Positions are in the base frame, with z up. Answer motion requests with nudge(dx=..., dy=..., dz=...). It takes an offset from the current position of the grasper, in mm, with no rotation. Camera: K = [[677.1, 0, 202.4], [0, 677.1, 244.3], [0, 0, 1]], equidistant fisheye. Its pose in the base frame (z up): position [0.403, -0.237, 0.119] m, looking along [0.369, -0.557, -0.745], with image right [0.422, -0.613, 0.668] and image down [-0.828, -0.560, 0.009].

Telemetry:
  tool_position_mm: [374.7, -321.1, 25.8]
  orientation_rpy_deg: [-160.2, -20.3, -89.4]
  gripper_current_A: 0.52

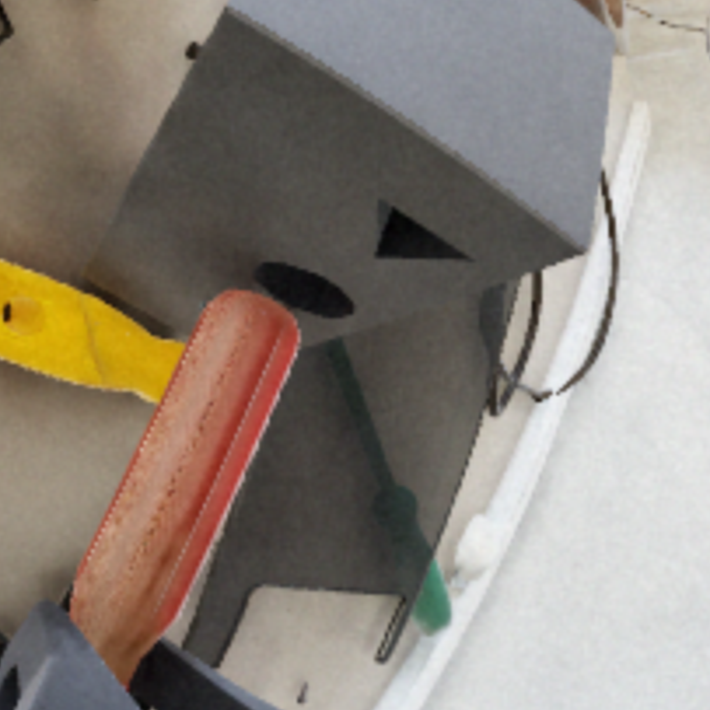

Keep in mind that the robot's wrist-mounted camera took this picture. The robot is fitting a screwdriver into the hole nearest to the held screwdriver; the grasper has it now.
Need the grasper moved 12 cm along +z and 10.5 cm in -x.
nudge(dx=-105.0, dy=0.0, dz=120.0)

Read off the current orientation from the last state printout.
[-160.2, -20.3, -89.4]
